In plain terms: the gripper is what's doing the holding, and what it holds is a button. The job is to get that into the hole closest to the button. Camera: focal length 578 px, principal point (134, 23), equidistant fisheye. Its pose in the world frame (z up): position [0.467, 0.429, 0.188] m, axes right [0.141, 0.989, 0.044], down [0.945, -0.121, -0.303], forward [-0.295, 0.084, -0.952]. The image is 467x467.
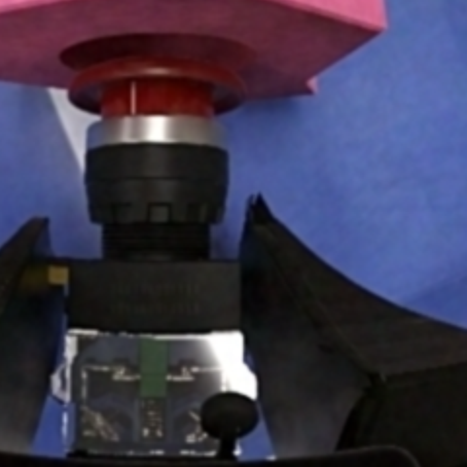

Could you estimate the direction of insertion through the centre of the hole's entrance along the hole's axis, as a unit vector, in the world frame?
[-0.99, 0.15, 0.00]
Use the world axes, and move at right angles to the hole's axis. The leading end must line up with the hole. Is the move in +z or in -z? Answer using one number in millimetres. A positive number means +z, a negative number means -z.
5.0
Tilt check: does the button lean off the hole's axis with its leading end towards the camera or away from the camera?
away
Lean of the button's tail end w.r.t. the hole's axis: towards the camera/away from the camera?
towards
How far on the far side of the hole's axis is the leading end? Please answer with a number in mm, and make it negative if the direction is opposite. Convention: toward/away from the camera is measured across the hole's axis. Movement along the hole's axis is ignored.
5.0
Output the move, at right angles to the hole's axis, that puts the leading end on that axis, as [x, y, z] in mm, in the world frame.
[0.0, -0.2, 5.0]
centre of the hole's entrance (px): (158, 60)
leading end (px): (157, 73)
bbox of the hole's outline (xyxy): [59, 32, 256, 81]
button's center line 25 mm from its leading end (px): (156, 192)
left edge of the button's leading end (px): (83, 73)
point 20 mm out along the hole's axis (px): (158, 159)
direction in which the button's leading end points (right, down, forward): [0.02, -0.92, 0.39]
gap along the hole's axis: 1.5 mm
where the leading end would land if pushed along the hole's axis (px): (157, 66)
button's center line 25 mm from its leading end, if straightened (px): (157, 193)
